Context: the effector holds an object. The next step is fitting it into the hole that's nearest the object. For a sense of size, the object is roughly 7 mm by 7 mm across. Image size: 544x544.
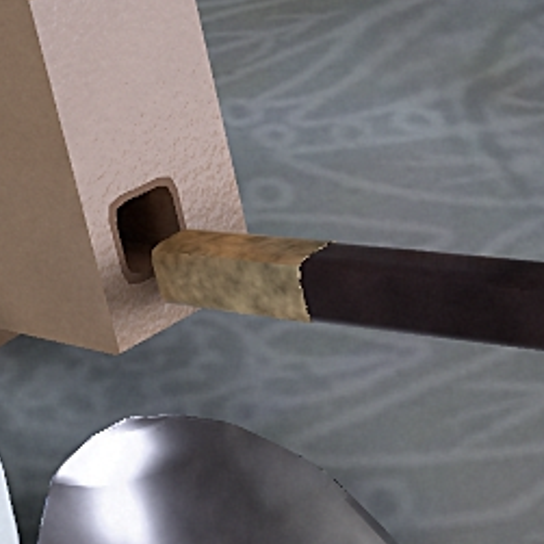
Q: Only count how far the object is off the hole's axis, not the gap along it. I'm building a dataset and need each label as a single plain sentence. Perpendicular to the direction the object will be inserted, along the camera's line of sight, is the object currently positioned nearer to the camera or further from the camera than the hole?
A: It is positioned further from the camera.

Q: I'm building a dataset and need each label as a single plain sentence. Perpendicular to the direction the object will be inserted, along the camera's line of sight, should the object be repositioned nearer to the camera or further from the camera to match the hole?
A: It should be repositioned nearer to the camera.

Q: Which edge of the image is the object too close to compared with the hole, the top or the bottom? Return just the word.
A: bottom

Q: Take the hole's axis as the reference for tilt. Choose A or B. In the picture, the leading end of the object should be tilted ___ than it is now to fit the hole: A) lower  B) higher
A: B

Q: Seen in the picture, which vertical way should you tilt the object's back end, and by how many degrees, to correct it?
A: Down, 1.5°

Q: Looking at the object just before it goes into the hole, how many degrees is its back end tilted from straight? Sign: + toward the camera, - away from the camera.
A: -2.7°

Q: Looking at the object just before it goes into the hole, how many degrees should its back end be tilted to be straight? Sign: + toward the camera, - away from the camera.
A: +2.7°
